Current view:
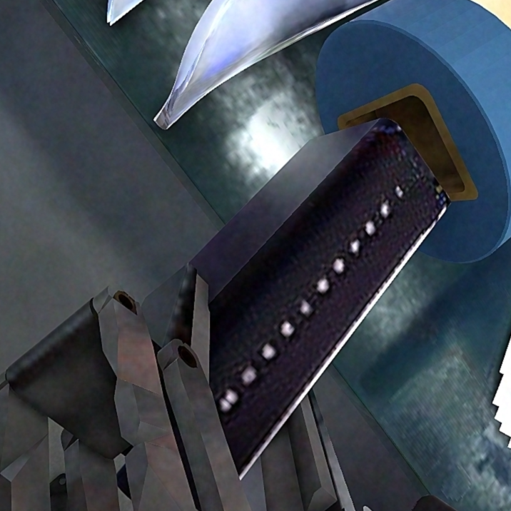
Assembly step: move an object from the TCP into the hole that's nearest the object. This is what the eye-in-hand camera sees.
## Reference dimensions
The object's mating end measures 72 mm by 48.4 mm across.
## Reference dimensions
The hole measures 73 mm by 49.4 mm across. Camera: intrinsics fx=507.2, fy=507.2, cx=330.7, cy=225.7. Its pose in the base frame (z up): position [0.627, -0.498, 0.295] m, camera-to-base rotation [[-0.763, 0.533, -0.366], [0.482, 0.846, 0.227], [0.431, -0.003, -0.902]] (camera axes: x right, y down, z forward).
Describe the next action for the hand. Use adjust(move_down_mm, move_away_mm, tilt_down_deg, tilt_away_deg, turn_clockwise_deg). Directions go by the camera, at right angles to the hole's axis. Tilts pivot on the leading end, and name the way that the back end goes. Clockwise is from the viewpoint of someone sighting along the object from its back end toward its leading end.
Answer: adjust(0.9, 9.8, -13, 2, -4)
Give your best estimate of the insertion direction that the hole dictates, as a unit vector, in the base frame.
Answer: [-1.00, 0.00, 0.00]
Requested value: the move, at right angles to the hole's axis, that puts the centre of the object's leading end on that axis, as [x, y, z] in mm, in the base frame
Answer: [0.0, 2.8, -9.5]
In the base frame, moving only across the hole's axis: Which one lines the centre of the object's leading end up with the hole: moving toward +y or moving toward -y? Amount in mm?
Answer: 2.8 mm +y
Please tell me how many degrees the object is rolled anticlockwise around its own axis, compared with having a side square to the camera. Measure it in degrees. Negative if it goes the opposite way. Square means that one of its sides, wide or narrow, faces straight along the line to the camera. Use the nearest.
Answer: -22
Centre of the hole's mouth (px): [398, 153]
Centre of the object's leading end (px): [374, 167]
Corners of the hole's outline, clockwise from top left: [341, 123], [419, 91], [467, 191], [382, 199]
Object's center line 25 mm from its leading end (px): [342, 203]
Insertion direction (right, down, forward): [0.76, -0.53, 0.37]
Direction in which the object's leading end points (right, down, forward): [0.61, -0.70, 0.38]
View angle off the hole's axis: 58°
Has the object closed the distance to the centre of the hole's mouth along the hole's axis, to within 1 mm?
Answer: No
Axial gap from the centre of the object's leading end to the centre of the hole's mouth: 21.0 mm
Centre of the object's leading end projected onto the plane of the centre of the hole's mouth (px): [406, 146]
